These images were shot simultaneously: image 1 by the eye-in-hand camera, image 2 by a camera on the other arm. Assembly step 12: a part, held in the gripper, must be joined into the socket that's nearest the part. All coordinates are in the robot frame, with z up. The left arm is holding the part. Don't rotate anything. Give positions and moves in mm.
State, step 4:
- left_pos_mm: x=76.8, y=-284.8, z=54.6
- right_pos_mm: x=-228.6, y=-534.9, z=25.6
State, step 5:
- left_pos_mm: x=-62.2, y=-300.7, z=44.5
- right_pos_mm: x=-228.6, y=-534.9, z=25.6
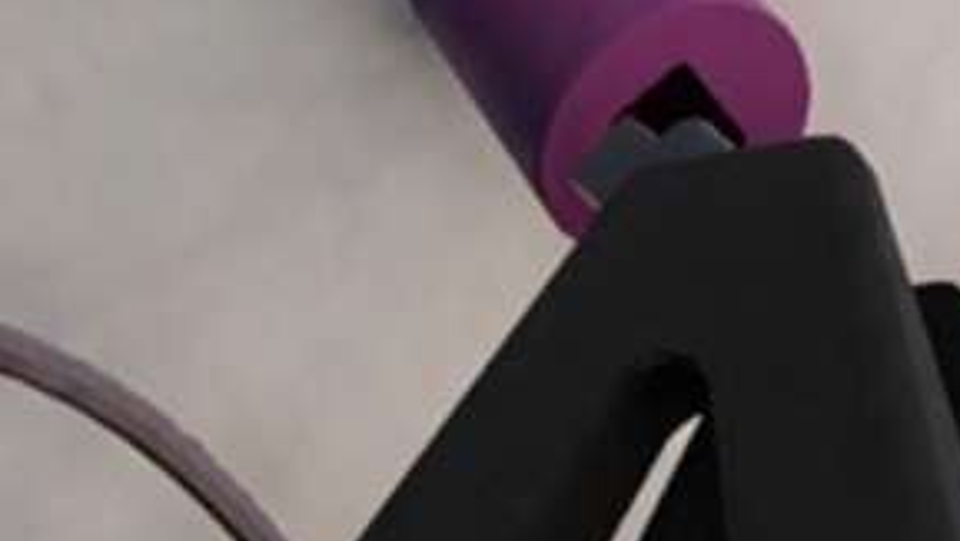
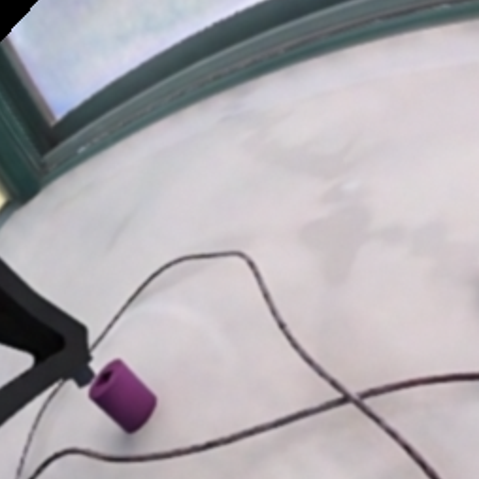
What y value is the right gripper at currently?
-534.9
